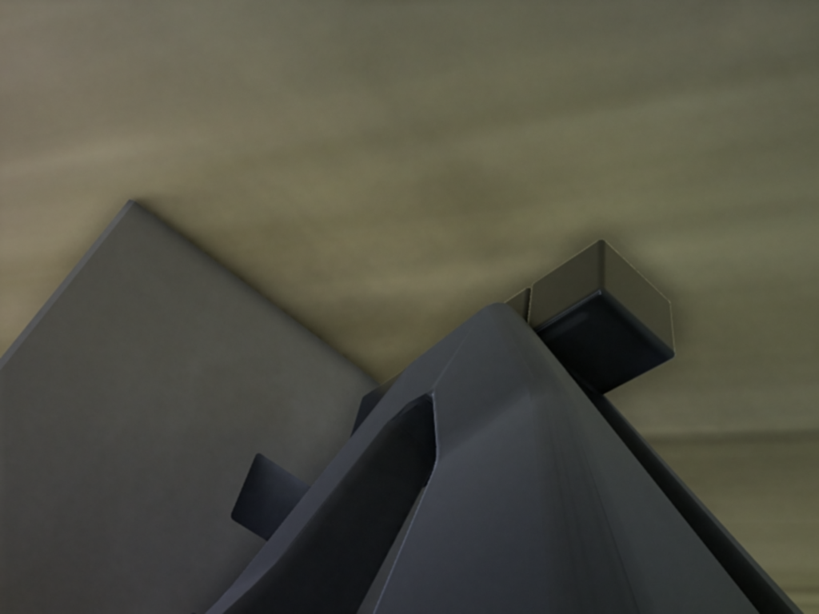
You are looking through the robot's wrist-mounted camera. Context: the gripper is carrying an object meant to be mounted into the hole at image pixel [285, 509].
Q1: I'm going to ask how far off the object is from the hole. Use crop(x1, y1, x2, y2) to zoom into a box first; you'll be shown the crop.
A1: crop(190, 114, 690, 614)
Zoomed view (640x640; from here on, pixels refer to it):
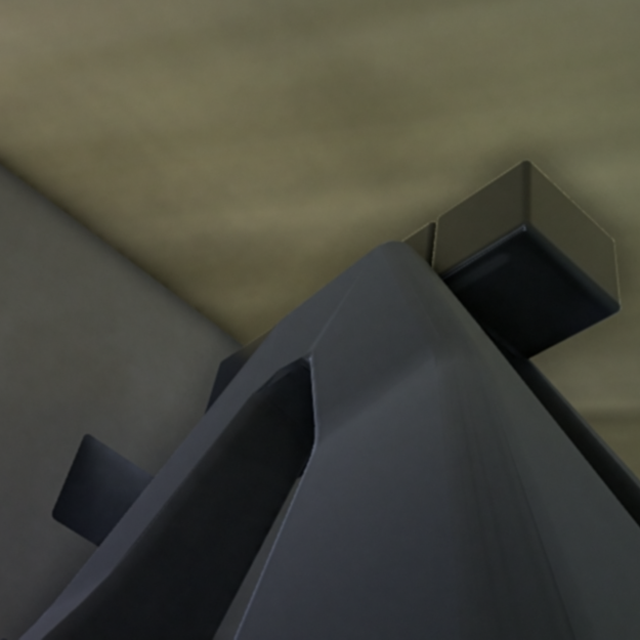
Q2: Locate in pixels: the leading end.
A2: (252, 423)
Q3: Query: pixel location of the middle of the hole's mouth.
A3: (121, 506)
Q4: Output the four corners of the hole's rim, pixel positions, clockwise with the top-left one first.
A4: (85, 431), (184, 497), (158, 583), (49, 516)
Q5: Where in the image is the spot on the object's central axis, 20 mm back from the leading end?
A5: (398, 336)
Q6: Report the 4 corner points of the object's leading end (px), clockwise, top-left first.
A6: (218, 360), (300, 420), (286, 487), (198, 426)
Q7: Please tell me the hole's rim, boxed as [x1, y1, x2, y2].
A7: [49, 431, 184, 583]
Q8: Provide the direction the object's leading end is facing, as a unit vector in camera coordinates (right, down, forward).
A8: [-0.65, 0.48, 0.59]
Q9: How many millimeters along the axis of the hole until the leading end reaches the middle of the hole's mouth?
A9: 8.6 mm
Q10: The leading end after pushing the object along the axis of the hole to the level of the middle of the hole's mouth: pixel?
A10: (199, 454)
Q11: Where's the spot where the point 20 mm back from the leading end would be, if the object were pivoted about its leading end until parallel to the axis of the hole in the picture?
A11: (398, 337)
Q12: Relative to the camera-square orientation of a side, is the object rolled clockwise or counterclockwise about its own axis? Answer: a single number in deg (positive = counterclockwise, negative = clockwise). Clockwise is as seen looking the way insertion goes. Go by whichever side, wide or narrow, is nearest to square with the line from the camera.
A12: 34
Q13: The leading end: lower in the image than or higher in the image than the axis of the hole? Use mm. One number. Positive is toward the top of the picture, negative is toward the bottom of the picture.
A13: 0.6
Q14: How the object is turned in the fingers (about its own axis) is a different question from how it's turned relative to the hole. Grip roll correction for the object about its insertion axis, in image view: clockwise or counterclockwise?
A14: clockwise
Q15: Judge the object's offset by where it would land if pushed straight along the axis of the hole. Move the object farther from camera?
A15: No
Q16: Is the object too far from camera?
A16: Yes
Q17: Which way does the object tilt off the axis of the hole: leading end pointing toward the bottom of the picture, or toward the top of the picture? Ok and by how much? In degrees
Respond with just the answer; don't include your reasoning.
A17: 0°
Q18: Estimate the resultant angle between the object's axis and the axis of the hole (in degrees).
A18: 0°
